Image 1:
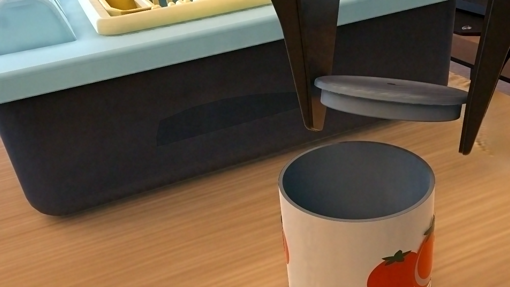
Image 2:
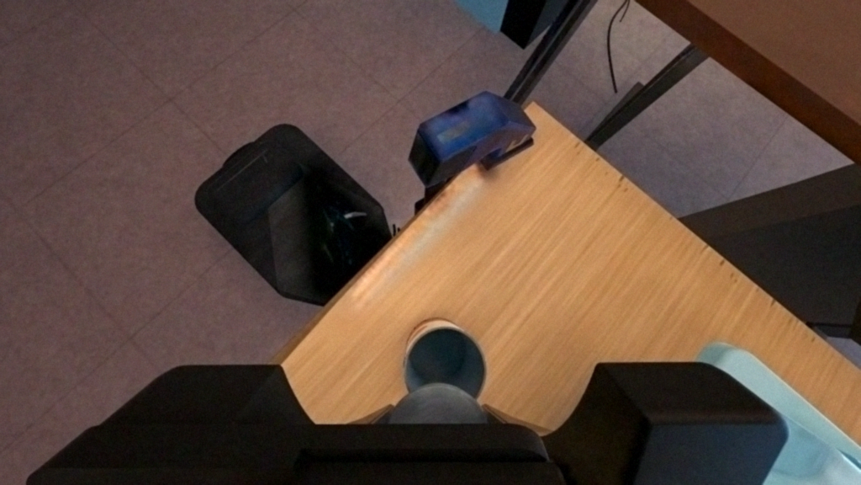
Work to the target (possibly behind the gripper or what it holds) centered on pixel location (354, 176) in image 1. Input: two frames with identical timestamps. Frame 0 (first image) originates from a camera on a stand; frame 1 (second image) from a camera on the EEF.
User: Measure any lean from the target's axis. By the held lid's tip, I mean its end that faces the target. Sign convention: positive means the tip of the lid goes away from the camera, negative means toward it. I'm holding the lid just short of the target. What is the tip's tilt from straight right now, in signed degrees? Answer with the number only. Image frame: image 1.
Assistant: -16.3
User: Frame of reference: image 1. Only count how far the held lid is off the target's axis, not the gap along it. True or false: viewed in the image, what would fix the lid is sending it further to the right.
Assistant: False
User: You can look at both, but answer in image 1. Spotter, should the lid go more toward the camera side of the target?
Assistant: Yes
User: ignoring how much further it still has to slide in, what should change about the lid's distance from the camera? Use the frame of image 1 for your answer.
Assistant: make it closer
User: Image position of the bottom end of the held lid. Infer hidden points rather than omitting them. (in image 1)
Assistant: (388, 108)
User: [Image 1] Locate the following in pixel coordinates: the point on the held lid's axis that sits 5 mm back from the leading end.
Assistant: (390, 92)
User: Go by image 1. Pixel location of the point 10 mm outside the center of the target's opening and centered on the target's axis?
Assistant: (353, 146)
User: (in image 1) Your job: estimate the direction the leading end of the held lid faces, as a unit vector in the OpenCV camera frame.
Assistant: [-0.08, 0.97, 0.23]
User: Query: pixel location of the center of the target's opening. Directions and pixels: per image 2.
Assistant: (445, 369)
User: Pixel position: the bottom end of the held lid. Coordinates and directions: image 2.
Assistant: (437, 423)
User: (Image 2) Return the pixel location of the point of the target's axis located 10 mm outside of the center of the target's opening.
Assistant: (447, 374)
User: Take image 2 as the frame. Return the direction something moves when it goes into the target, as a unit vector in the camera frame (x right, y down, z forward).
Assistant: [-0.06, 0.20, 0.98]
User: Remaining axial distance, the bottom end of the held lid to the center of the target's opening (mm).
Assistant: 12.7 mm
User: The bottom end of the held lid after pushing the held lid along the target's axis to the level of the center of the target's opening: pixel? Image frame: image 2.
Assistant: (435, 412)
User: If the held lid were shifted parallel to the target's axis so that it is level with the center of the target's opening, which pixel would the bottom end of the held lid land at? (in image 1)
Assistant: (388, 145)
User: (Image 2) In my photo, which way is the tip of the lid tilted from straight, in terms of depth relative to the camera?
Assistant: Toward the camera
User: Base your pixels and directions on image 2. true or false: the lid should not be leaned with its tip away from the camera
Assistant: false
